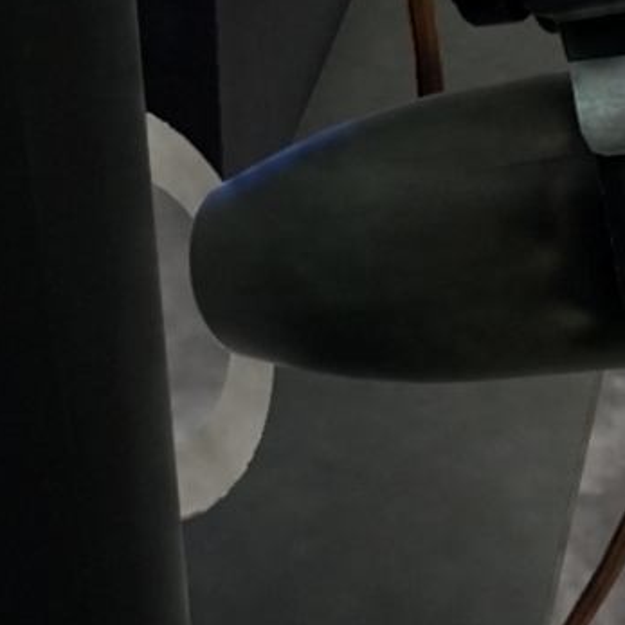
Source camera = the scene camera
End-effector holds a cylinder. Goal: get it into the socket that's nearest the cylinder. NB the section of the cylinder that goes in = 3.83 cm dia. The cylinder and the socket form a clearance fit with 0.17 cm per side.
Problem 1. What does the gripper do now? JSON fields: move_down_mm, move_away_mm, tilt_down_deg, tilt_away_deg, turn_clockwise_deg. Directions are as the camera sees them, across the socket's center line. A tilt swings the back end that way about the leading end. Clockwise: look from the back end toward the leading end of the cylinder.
{"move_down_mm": 2.1, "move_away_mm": -0.9, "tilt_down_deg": -5, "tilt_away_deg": -5, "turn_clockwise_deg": 0}
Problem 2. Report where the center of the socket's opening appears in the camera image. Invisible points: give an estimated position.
[142, 308]
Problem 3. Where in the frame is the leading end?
[230, 271]
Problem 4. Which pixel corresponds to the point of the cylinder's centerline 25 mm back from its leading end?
[382, 249]
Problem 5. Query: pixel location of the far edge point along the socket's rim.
[225, 287]
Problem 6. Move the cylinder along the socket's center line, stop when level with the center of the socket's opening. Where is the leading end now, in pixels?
[143, 294]
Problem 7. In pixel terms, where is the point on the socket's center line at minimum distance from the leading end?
[230, 286]
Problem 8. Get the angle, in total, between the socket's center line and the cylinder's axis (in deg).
7
